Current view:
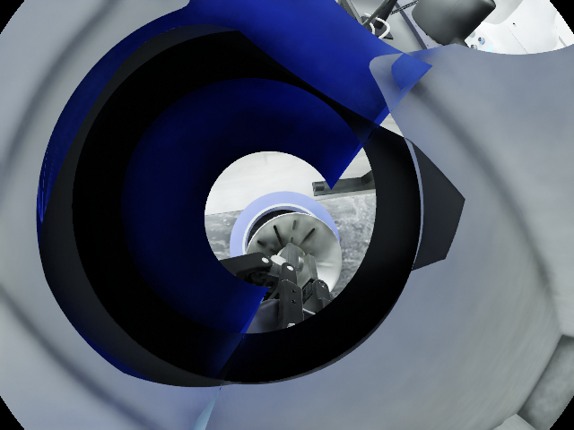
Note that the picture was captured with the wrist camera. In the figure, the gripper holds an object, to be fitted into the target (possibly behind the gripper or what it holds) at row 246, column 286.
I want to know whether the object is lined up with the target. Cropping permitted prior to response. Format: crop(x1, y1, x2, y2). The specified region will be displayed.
crop(190, 180, 370, 360)
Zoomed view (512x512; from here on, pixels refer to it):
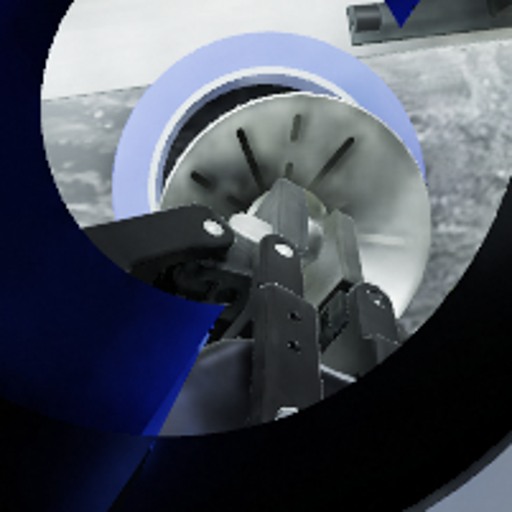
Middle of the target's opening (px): (272, 189)
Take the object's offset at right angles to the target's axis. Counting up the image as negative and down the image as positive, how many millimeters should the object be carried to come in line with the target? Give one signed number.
-12 mm
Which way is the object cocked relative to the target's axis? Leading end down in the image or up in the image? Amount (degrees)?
Hard to tell from this view: probably between 19.0° up and 21.0° down. A closer look or another angle would help.
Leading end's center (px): (286, 229)
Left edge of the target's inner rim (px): (154, 188)
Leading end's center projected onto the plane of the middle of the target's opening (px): (283, 227)
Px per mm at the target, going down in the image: 3.1
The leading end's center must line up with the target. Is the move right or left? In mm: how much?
Left, 4 mm
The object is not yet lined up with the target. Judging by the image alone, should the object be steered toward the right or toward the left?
Toward the left
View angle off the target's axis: 5.1°
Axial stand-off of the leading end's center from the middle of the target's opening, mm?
Can't tell exactly from nearly end-on: about 2 to 25 mm. A side view would settle it.
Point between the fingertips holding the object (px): (299, 222)
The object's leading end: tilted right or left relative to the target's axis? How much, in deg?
Unclear from this view: somewhere between 22.0° left and 18.0° right. A closer look or another angle would help.
